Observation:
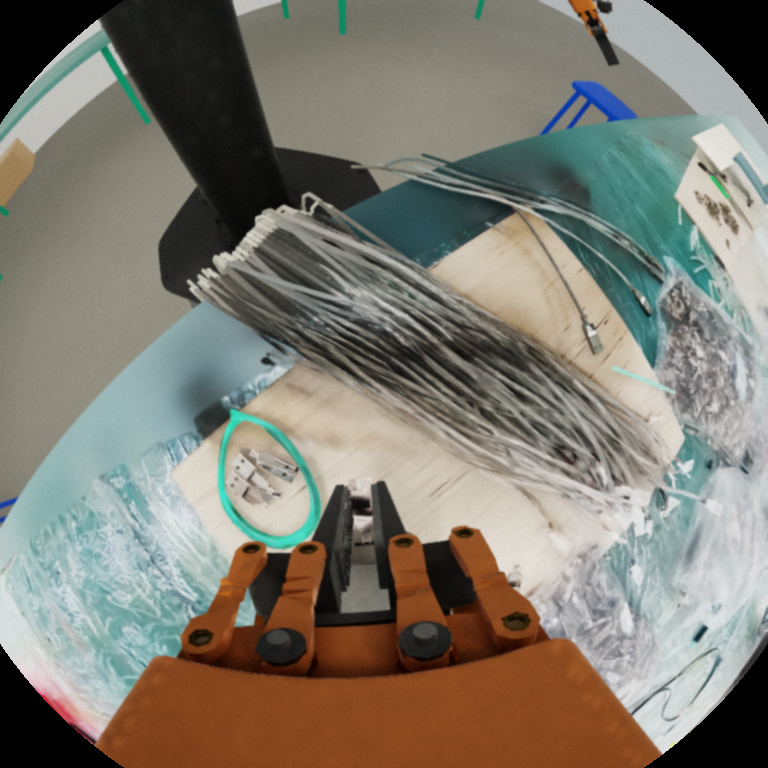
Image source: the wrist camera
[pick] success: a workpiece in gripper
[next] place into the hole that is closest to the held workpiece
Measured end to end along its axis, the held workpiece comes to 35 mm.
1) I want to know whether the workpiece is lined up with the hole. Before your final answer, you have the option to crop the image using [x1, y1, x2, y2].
[300, 450, 410, 560]
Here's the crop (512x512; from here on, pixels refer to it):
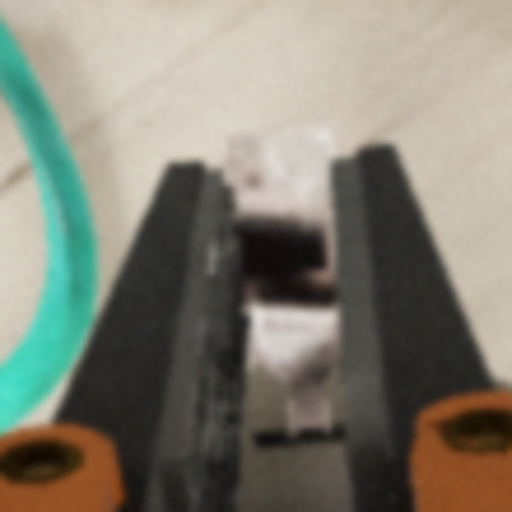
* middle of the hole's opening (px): (307, 435)
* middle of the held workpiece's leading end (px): (311, 431)
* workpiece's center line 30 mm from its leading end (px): (282, 176)
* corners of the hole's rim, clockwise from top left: (252, 432), (364, 422), (365, 438), (249, 448)
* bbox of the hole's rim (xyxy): [249, 422, 365, 448]
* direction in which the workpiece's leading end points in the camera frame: [0.11, 0.96, -0.26]
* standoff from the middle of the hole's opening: 1.9 mm
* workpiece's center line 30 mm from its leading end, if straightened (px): (280, 180)
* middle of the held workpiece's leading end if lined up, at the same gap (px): (305, 420)
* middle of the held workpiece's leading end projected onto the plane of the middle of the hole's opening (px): (313, 446)

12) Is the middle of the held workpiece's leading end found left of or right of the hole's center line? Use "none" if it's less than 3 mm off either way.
none

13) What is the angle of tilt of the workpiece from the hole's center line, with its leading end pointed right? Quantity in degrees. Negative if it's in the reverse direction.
0

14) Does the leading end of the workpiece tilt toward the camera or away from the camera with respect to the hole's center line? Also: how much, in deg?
toward, 7°

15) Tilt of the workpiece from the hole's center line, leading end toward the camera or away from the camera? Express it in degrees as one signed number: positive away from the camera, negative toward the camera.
-7
